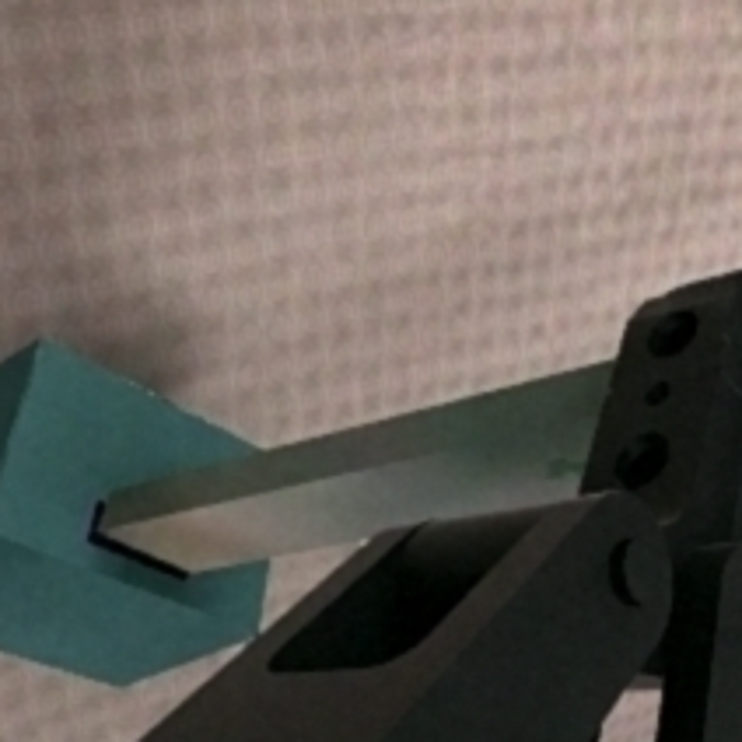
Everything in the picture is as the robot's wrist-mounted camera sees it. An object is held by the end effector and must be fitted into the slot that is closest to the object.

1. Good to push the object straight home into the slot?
Not yet. Tilt the object's tail end 7° toward the top of the picture and 7° to the far side, pivoting on its leading end. Shift the object 0.7 mm toward the bottom of the picture and 0.6 mm to the near side. Then guide it straight in.
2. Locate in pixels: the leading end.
(152, 532)
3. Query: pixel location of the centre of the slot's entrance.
(142, 541)
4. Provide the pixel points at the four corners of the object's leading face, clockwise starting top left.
(111, 490), (204, 533), (192, 572), (95, 532)
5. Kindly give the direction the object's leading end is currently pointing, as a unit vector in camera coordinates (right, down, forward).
[-0.79, 0.28, 0.54]
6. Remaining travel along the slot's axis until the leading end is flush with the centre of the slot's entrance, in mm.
2.5 mm
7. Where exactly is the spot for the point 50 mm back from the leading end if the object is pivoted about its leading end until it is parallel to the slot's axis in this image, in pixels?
(346, 443)
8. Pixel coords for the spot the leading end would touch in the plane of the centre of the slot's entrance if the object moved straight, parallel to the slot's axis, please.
(143, 536)
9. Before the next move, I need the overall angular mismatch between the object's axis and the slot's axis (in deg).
10°
